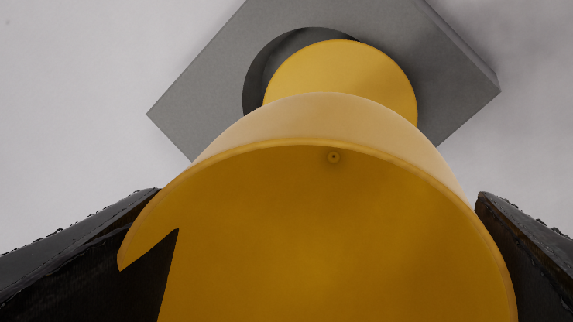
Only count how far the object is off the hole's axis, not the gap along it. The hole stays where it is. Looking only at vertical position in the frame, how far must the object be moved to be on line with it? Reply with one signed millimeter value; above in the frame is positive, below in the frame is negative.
+2 mm
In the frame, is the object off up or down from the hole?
down
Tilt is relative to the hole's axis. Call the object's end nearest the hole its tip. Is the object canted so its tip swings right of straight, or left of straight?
Left
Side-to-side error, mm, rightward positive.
14 mm
